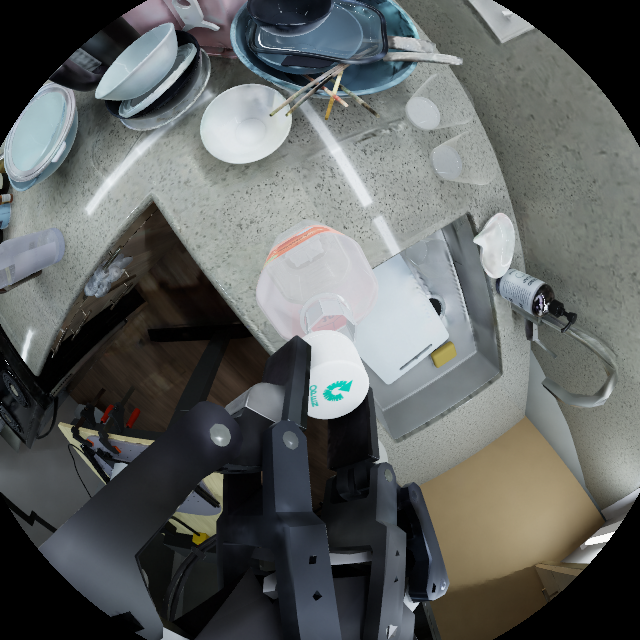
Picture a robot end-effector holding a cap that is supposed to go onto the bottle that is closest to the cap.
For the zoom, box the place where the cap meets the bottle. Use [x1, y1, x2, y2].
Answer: [250, 280, 400, 430]
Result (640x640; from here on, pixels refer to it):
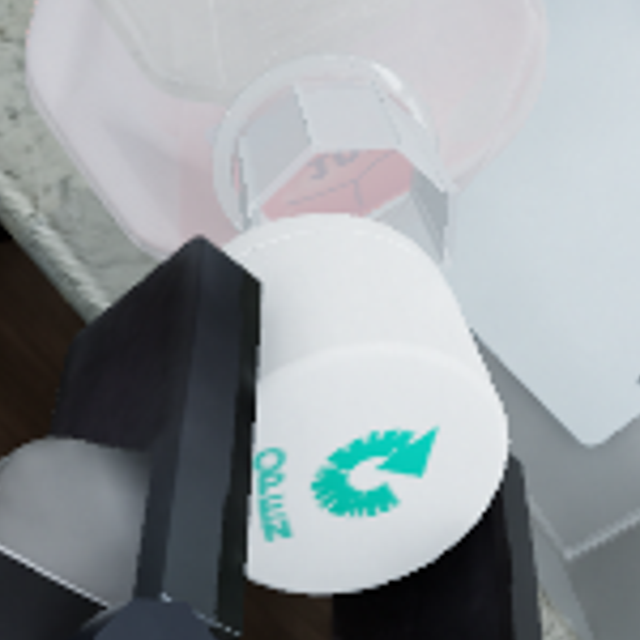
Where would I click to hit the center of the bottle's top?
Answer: (355, 235)
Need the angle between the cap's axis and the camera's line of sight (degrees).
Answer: 35°
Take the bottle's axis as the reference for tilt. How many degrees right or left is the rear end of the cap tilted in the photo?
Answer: 5° right.
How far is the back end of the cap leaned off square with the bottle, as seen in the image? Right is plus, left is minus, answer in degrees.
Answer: 5°
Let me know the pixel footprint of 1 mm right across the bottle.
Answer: 8.1
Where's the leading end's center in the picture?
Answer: (307, 348)
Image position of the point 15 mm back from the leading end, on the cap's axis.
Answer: (338, 431)
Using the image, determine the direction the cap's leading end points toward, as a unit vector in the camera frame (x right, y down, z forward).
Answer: [-0.19, -0.40, 0.90]
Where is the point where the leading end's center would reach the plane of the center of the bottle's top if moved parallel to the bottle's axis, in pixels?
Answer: (287, 257)
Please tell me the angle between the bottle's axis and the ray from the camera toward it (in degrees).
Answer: 31°
